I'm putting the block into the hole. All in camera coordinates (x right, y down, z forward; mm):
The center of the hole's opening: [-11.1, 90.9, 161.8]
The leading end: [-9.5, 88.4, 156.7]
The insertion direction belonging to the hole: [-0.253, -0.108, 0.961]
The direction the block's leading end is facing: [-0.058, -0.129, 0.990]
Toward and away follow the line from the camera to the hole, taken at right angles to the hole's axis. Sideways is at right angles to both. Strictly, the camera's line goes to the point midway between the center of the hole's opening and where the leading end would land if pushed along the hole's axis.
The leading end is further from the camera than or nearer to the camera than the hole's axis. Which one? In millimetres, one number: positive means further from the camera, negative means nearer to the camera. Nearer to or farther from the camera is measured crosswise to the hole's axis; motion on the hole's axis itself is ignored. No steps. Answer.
-3.0
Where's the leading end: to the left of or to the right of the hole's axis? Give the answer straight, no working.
right
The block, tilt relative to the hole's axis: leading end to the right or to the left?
right
